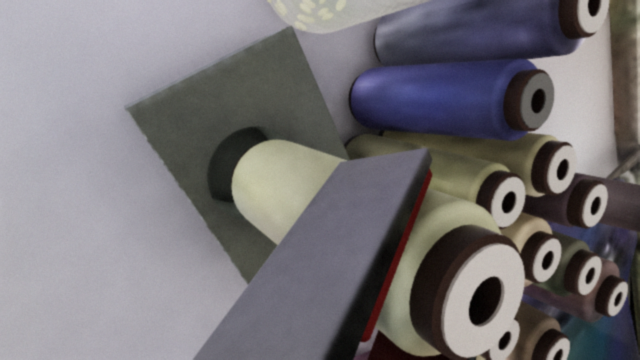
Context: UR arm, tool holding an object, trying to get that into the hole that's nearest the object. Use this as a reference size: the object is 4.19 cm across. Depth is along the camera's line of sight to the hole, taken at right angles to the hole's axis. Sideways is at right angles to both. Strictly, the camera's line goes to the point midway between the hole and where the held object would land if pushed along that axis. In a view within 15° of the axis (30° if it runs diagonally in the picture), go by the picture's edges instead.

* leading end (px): (270, 181)
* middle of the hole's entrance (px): (256, 174)
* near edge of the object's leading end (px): (236, 161)
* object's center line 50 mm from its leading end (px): (318, 207)
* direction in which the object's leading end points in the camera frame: [-0.47, -0.19, 0.86]
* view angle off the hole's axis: 22 deg
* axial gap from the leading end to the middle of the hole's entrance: 5.4 mm
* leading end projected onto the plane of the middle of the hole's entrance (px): (266, 178)
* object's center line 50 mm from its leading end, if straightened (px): (319, 209)

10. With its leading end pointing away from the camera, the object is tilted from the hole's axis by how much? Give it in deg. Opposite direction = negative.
1

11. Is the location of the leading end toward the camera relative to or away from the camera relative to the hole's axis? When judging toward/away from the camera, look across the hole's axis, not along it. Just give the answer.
away

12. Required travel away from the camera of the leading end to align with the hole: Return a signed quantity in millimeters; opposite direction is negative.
-5.7
